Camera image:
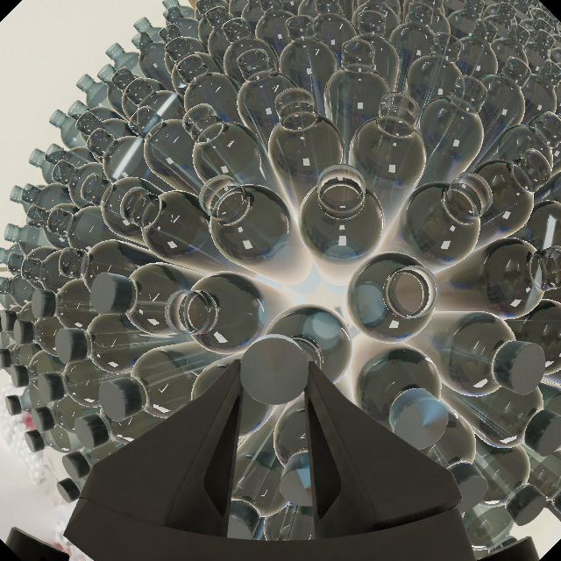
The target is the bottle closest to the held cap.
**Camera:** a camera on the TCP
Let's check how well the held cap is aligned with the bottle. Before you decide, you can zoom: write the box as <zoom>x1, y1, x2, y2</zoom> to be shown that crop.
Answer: <zoom>200, 270, 360, 430</zoom>
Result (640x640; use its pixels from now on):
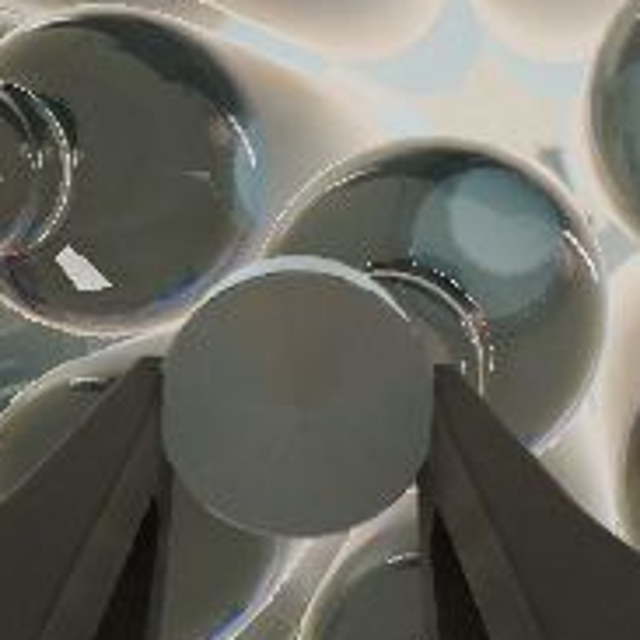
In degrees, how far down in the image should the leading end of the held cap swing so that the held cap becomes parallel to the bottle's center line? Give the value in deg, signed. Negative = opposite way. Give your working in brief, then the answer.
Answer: Leading end at (297, 376)
10 mm back along its center line: (297, 395)
If it were straight, that would be at (275, 394)
The difference has a component of 0.0 px up in the image
At about 9.2 px/mm, that's 0.0 / 9.2 = 0.0 mm
Its tail end leans asin(0.0 / 10) = 0° that way
Final answer: 0
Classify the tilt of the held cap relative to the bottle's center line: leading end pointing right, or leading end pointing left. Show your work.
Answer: Leading end at (297, 376)
10 mm back along its center line: (297, 395)
If it were straight, that would be at (275, 394)
The difference has a component of 21.7 px right
At about 9.32 px/mm, that's 21.7 / 9.32 = 2.3 mm
Its tail end leans asin(2.3 / 10) = 13° that way, so its leading end points left
Final answer: Left
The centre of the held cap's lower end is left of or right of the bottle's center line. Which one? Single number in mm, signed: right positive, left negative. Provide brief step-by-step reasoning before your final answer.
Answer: Leading end at (297, 376), bottle at (370, 384)
Gap along the axis ≈ 6.3 mm
Pushed straight on, it lands at (310, 366)
Its miss has a component of 60.6 px left
Scale that way ≈ 8.28 px/mm
Offset = 60.6 / 8.28 = 7.3 mm
Final answer: -7.3
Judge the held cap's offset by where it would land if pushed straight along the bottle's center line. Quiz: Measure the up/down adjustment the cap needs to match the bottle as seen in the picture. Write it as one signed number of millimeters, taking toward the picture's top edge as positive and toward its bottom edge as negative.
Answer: -2.0 mm
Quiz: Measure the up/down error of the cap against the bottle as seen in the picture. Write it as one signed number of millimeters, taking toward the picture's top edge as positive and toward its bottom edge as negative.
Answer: +2.0 mm
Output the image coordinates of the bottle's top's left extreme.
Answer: (269, 380)
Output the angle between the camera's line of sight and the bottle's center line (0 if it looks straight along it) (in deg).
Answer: 15°
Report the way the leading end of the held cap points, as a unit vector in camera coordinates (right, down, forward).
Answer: [-0.02, 0.12, 0.99]
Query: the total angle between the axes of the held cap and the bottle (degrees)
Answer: 13°
